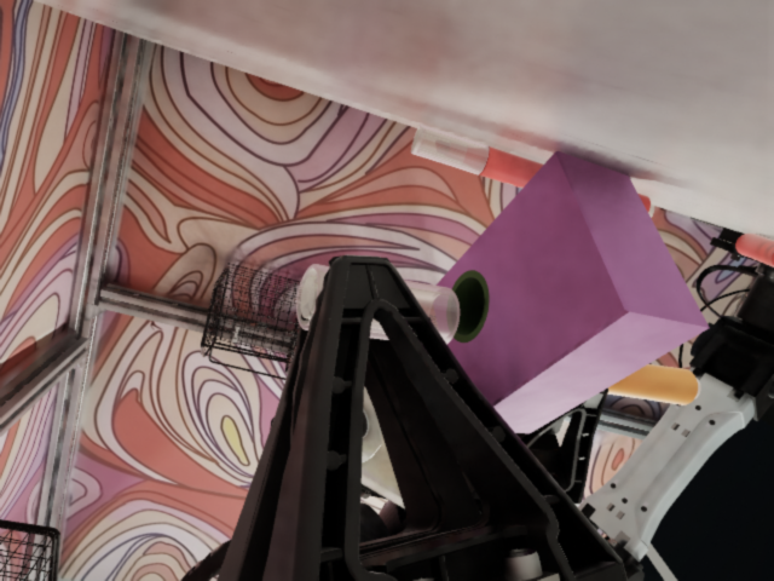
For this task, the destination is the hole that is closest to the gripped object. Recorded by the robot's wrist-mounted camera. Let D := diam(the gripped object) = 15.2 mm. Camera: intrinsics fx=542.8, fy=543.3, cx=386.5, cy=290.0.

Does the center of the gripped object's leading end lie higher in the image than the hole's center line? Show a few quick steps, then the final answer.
Leading end at (442, 317), hole at (466, 306)
Gap along the axis ≈ 12.0 mm
Pushed straight in, it lands at (481, 323)
Its miss has a component of 14.3 px toward the bottom of the picture
Scale that way ≈ 3.69 px/mm
Offset = 14.3 / 3.69 = 3.9 mm
Answer: no
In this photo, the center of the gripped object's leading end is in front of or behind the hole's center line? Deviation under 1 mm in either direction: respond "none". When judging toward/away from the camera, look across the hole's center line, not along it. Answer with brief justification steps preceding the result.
Leading end at (442, 317), hole at (466, 306)
Gap along the axis ≈ 12.0 mm
Pushed straight in, it lands at (481, 323)
Its miss has a component of 16.9 px toward the viewer
Scale that way ≈ 2.12 px/mm
Offset = 16.9 / 2.12 = 8.0 mm
Answer: in front
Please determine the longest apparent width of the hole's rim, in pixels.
59
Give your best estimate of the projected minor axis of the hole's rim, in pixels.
33
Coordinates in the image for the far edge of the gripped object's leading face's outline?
(427, 314)
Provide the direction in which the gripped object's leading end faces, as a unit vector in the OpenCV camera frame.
[0.88, 0.15, 0.45]
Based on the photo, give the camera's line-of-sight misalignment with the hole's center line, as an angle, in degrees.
56
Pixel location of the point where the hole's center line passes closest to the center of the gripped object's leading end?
(429, 299)
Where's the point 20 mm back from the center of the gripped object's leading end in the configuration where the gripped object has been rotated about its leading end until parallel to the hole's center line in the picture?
(372, 305)
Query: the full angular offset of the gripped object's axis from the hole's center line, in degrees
2
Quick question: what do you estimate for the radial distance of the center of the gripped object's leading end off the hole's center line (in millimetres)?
8.9
